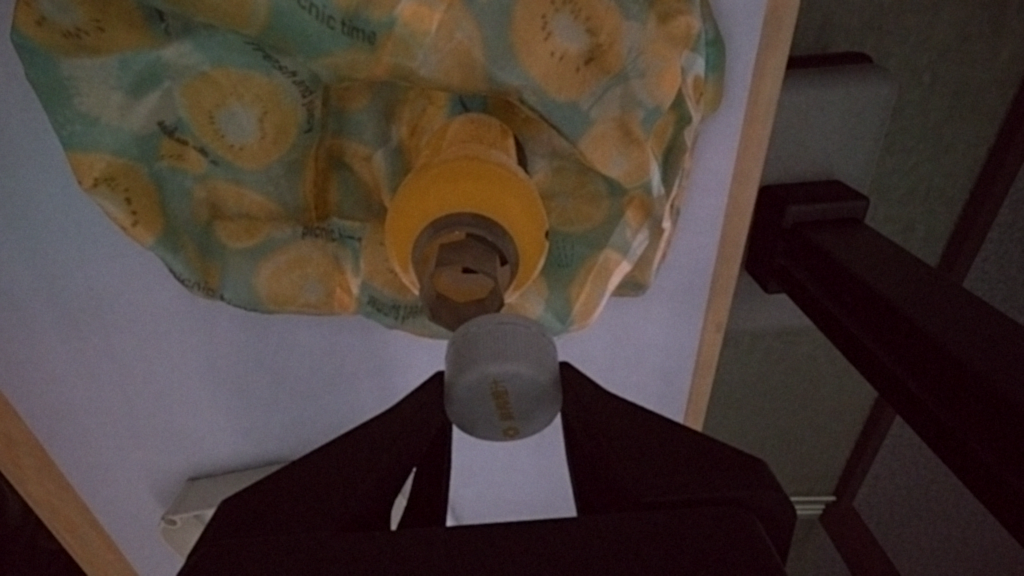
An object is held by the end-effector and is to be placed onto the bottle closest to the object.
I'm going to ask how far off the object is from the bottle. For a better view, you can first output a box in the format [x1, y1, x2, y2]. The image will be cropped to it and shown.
[400, 180, 680, 460]
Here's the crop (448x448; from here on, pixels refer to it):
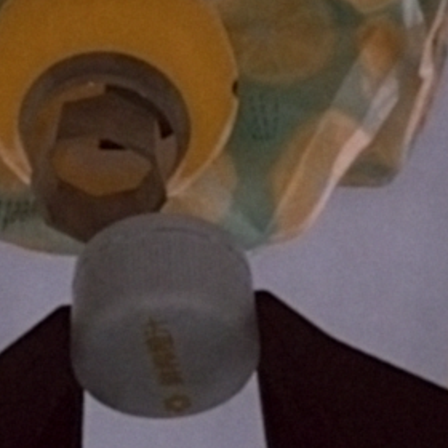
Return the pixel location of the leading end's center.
(161, 278)
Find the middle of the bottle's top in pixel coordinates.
(99, 191)
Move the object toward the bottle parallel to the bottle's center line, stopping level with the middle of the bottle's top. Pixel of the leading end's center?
(160, 225)
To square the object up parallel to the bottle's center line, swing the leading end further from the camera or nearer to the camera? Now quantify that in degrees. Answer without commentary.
Further, 7 deg
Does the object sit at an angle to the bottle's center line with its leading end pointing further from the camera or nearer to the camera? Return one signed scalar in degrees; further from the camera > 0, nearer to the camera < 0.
-7
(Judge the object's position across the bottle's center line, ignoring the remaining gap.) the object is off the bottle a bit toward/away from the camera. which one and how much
away, 7 mm
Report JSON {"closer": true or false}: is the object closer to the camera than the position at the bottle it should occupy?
{"closer": false}
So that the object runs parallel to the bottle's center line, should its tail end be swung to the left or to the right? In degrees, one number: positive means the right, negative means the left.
-2
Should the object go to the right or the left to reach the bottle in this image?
The left
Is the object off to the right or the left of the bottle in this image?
The right
